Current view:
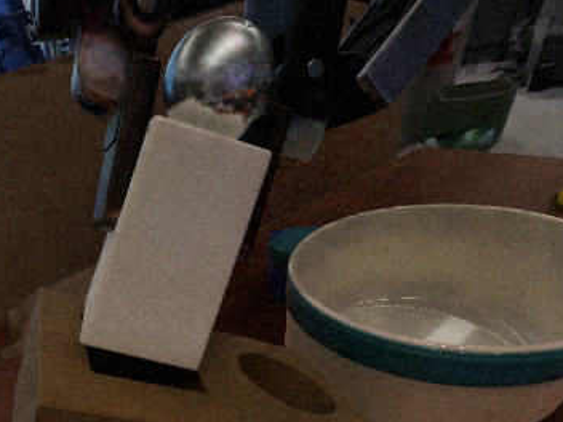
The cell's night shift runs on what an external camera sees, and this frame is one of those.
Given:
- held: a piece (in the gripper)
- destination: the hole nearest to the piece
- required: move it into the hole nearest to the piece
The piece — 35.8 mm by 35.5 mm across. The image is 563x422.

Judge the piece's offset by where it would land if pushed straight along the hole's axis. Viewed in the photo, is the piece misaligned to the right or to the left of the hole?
Left
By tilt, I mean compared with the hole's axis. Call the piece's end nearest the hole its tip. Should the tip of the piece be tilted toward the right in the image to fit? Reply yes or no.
no
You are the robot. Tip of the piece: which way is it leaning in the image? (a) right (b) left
a
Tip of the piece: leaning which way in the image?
Right
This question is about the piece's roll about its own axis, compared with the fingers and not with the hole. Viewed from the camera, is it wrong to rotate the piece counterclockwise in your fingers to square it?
No
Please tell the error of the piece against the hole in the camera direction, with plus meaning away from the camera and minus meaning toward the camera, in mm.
+3.3 mm
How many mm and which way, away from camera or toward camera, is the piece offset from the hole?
3.3 mm away from the camera.
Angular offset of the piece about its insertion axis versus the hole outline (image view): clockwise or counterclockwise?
clockwise
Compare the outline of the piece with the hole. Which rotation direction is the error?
Clockwise
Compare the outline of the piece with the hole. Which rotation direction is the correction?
Counterclockwise
